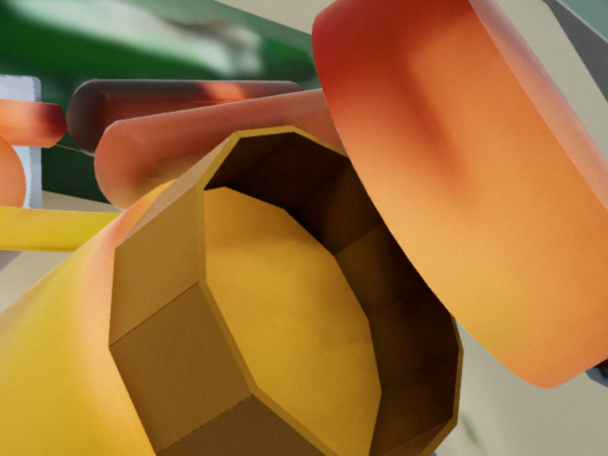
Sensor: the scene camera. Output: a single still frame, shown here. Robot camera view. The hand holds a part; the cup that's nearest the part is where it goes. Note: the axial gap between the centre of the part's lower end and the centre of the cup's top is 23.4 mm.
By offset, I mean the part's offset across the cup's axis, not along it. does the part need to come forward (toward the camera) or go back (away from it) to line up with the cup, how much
forward, 3.3 mm
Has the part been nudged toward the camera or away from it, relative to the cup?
Away from it
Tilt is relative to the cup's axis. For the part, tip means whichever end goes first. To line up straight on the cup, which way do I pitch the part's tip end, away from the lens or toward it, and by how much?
Away from the lens, 10°
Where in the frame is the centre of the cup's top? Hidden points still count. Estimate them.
(347, 278)
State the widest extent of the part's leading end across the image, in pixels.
444 px
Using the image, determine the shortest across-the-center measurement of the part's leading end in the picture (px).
118 px
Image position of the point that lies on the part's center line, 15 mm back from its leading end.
(518, 137)
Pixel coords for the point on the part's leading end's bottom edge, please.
(561, 373)
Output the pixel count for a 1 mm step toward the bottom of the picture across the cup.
5.8
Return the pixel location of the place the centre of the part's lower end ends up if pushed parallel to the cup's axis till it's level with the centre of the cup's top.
(344, 251)
